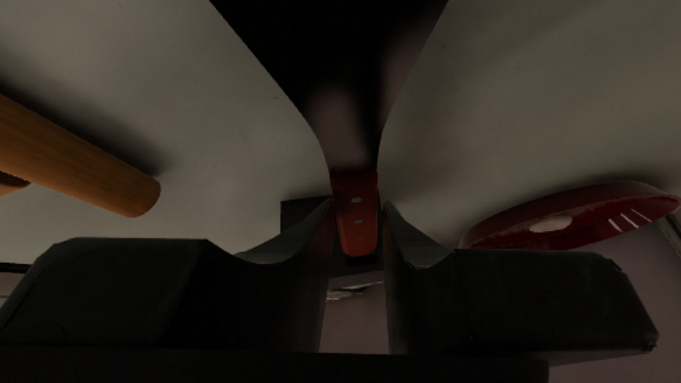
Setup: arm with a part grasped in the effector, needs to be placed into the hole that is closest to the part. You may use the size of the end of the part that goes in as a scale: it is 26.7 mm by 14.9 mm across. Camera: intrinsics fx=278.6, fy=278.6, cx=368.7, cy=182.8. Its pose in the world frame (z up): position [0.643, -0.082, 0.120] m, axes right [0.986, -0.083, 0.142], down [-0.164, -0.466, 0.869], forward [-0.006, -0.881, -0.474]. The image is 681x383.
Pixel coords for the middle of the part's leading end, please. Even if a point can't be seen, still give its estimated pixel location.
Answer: [359, 246]
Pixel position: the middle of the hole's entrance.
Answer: [361, 254]
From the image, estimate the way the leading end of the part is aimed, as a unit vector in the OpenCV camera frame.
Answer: [-0.01, 0.49, 0.87]
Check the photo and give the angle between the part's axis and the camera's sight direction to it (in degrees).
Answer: 17°
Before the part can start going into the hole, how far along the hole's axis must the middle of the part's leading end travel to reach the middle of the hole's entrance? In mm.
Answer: Hard to tell when looking along the axis: roughly 0 to 17 mm. A look from the side would help.
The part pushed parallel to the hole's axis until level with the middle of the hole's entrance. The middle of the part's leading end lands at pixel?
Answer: [359, 251]
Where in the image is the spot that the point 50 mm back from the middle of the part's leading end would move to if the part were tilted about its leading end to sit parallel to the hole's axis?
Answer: [356, 225]
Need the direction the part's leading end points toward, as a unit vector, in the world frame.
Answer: [-0.10, -1.00, 0.01]
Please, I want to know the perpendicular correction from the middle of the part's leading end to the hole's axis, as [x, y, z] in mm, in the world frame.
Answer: [1.5, -0.1, 3.1]
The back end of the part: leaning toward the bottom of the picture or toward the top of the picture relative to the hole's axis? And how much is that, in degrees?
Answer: Up, 1°
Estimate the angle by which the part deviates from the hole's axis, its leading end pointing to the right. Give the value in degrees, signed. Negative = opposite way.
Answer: -1
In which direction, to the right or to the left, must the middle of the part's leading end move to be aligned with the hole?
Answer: Right
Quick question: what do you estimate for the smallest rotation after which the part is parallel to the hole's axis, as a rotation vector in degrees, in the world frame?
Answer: [1, 0, 1]
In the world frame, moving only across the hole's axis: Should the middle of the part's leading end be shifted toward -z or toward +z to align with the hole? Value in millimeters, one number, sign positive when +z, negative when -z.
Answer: 3.1
